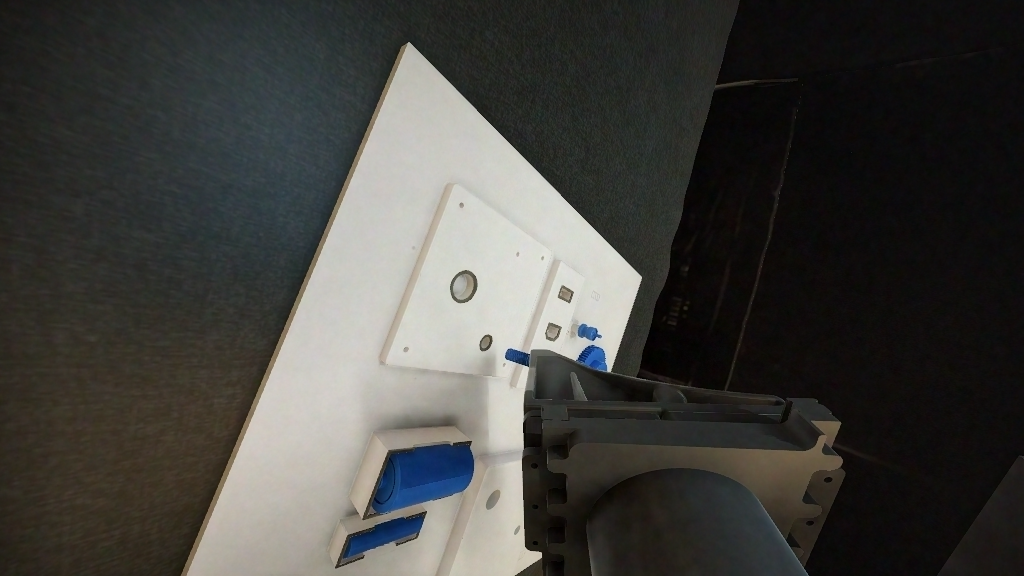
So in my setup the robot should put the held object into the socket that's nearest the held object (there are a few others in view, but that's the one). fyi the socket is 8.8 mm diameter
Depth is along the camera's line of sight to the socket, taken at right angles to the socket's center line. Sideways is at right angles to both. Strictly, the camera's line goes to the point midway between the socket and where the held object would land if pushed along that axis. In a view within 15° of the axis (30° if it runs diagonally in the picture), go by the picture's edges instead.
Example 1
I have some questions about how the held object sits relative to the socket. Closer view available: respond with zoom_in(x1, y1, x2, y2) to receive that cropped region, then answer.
zoom_in(440, 290, 540, 390)
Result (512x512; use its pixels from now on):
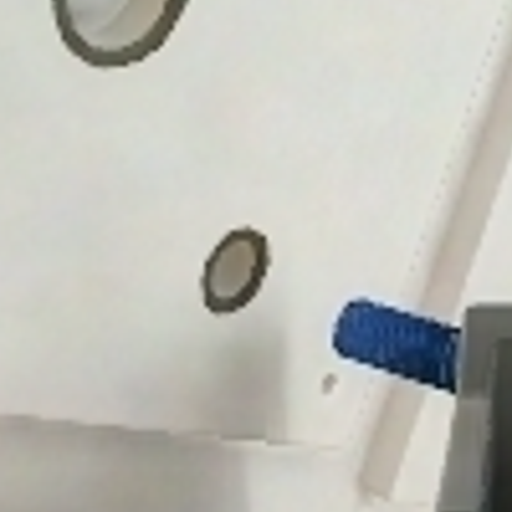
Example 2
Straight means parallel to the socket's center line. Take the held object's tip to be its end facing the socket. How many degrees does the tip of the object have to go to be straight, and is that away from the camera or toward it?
9°, away from the camera
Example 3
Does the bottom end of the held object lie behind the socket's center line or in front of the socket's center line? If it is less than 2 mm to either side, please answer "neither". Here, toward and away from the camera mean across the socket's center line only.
neither
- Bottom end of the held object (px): (350, 326)
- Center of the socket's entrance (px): (235, 270)
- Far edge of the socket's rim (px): (254, 280)
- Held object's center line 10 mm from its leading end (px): (415, 347)
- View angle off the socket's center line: 48°
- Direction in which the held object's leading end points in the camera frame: [-0.84, -0.16, 0.52]
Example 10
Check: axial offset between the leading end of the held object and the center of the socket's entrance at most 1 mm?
No
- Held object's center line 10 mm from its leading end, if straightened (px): (405, 354)
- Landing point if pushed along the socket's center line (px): (236, 271)
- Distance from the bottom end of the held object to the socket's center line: 0 mm
